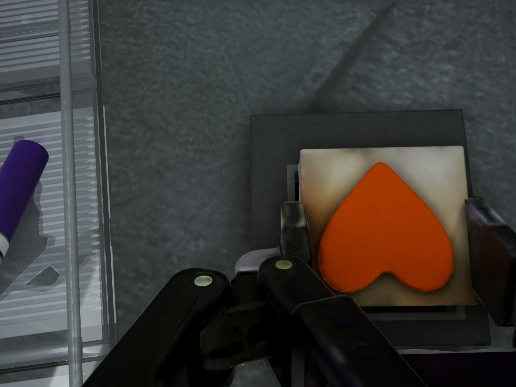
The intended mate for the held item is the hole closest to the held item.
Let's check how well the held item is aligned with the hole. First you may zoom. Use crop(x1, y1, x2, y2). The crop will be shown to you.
crop(246, 70, 516, 340)
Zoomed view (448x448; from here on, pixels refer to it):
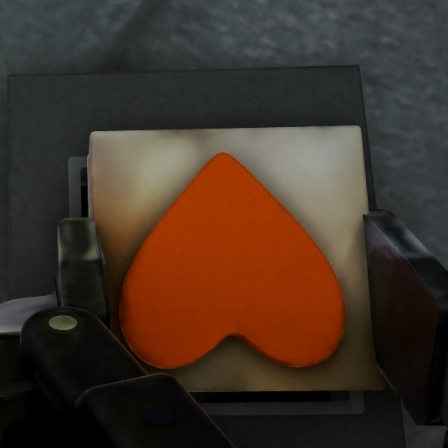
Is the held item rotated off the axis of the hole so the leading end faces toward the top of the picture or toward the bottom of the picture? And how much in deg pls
4° up
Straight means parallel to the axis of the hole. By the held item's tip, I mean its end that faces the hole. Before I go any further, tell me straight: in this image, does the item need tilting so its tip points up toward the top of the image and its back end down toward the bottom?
No
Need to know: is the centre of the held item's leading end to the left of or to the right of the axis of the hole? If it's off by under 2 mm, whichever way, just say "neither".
neither
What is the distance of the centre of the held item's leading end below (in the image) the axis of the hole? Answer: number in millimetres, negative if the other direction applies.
-0.7
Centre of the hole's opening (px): [209, 279]
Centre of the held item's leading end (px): [215, 269]
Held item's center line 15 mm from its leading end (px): [229, 258]
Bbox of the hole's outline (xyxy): [80, 161, 350, 404]
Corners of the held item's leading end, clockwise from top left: [86, 156], [332, 150], [352, 390], [93, 393]
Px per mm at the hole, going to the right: 4.9
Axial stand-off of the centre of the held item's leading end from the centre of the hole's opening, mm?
Hard to tell from nearly end-on: probably 0 to 12 mm. A look from the side would help.
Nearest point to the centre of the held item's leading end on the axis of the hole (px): [214, 272]
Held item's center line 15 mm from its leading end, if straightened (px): [228, 252]
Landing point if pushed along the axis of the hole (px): [209, 276]
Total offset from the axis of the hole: 0.7 mm
